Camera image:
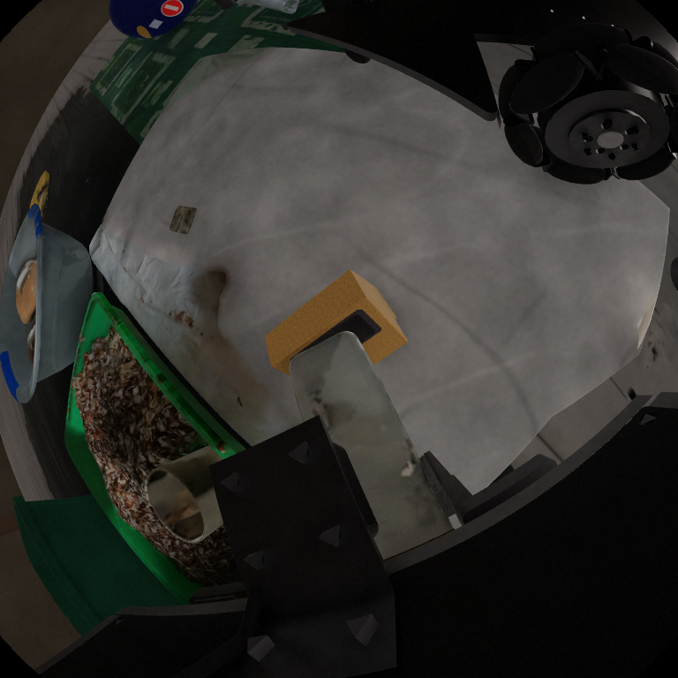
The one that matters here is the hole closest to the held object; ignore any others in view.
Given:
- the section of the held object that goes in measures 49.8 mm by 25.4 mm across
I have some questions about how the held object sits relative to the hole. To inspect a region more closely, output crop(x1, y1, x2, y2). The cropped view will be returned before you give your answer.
crop(130, 240, 510, 620)
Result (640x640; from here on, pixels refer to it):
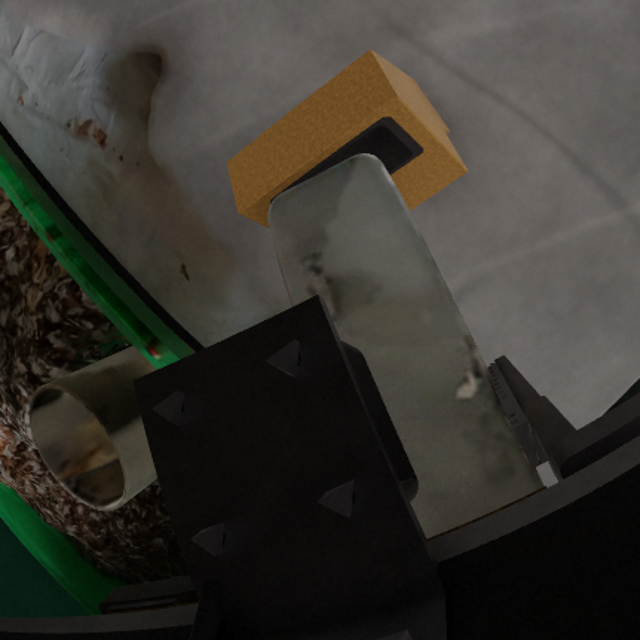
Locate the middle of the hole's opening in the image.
(347, 176)
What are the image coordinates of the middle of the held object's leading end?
(327, 189)
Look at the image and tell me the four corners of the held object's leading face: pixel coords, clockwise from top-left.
(270, 196), (362, 148), (381, 182), (296, 225)
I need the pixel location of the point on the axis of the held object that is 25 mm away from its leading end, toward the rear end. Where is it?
(347, 238)
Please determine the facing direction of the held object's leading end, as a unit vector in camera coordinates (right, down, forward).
[-0.33, -0.72, 0.62]
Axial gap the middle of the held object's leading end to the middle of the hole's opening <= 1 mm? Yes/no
No
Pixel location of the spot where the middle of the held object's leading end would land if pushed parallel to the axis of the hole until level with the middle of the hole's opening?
(324, 181)
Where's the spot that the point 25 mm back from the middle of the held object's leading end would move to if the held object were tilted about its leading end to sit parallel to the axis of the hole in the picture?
(346, 239)
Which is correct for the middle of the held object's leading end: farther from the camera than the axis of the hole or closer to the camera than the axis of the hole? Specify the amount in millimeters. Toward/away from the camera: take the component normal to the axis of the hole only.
2.1 mm closer
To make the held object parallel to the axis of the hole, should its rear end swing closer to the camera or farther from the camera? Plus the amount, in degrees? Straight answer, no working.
0 deg
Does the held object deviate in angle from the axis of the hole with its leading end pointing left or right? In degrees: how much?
1 deg left
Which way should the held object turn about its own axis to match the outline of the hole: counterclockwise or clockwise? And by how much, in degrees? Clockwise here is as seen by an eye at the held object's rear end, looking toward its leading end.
14 deg counterclockwise
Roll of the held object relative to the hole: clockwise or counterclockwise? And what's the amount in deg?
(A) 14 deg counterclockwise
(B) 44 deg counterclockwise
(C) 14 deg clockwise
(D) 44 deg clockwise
C
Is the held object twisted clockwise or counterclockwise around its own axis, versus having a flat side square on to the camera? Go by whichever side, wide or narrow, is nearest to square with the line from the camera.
Counterclockwise
